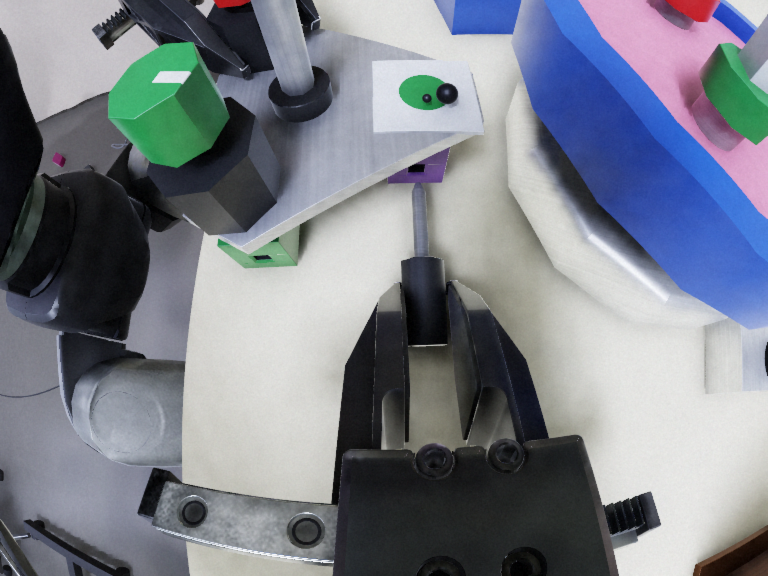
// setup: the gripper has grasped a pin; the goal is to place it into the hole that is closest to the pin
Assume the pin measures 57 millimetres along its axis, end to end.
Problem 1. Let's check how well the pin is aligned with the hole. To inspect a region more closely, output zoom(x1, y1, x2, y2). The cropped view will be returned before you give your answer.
zoom(340, 120, 490, 270)
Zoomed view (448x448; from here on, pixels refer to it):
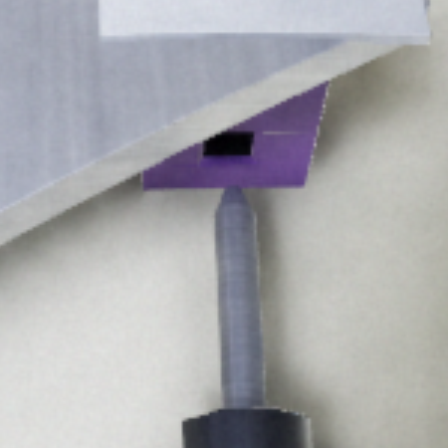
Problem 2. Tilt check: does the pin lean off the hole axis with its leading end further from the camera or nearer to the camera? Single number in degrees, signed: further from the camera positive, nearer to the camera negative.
-4
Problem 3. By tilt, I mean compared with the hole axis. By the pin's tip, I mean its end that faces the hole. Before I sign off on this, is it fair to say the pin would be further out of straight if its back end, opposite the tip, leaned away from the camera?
Yes
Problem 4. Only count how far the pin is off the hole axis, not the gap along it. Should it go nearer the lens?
No
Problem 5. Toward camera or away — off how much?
4 mm toward the camera.
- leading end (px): (232, 187)
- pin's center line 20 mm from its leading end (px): (241, 344)
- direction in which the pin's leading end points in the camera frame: [-0.02, -0.98, 0.18]
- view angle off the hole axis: 57°
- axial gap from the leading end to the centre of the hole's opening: 0.008 m
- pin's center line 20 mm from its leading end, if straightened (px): (243, 340)
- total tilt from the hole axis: 4°
